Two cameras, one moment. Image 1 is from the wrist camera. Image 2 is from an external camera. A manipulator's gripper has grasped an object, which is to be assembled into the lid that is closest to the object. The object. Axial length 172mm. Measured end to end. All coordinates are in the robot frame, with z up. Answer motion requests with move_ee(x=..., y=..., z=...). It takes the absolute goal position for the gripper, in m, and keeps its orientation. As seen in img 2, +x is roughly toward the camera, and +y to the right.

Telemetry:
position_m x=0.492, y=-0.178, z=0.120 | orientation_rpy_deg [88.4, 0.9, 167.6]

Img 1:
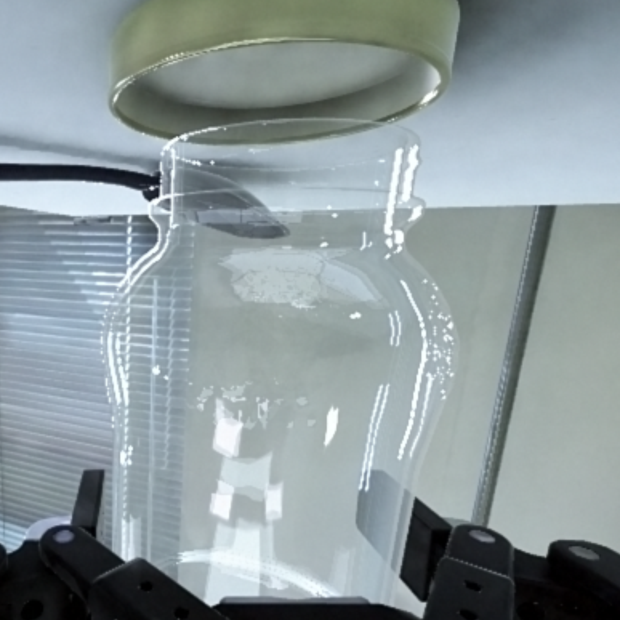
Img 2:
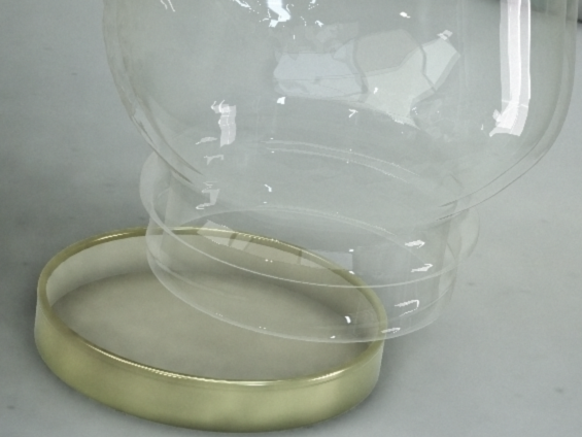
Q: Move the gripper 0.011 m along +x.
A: move_ee(x=0.503, y=-0.178, z=0.120)
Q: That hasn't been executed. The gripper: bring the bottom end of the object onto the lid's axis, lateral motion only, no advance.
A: move_ee(x=0.498, y=-0.194, z=0.120)
